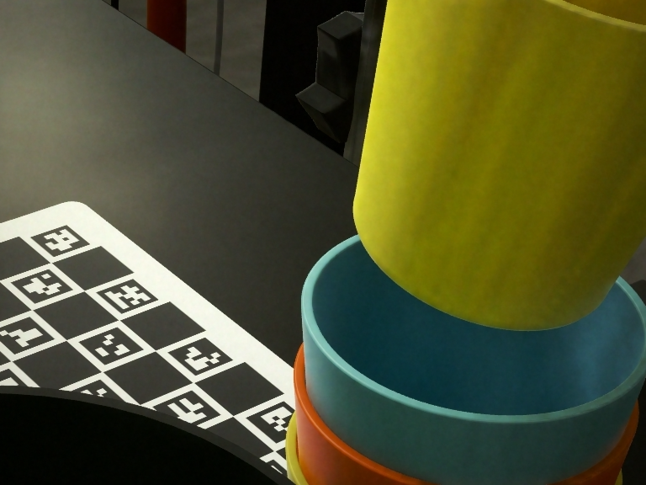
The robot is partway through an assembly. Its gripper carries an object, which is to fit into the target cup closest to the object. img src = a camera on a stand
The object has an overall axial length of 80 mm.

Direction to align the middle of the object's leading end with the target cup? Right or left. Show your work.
Bottom at (480, 244), target cup at (478, 311)
Gap along the axis ≈ 15.4 mm
Pushed straight in, it lands at (471, 303)
Its miss has a component of 8.1 px left
Scale that way ≈ 4.57 px/mm
Offset = 8.1 / 4.57 = 1.8 mm
So: Right
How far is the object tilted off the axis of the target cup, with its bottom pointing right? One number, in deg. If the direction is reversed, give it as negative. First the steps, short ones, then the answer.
Bottom at (480, 244)
50 mm back along its center line: (555, 53)
If it were straight, that would be at (512, 35)
The difference has a component of 45.5 px right
At about 5.02 px/mm, that's 45.5 / 5.02 = 9.1 mm
Its upper end leans asin(9.1 / 50) = 10° that way, so its bottom points left
So: -10
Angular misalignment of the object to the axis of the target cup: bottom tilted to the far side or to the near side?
Far side
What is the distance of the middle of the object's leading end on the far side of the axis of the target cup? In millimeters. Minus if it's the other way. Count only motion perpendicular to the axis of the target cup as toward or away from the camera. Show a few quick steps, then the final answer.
Bottom at (480, 244), target cup at (478, 311)
Gap along the axis ≈ 15.4 mm
Pushed straight in, it lands at (471, 303)
Its miss has a component of 7.1 px to the far side
Scale that way ≈ 2.52 px/mm
Offset = 7.1 / 2.52 = 2.8 mm
So: 2.8
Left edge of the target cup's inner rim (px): (313, 285)
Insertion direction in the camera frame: [-0.08, 0.84, 0.53]
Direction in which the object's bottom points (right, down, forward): [-0.25, 0.76, 0.60]
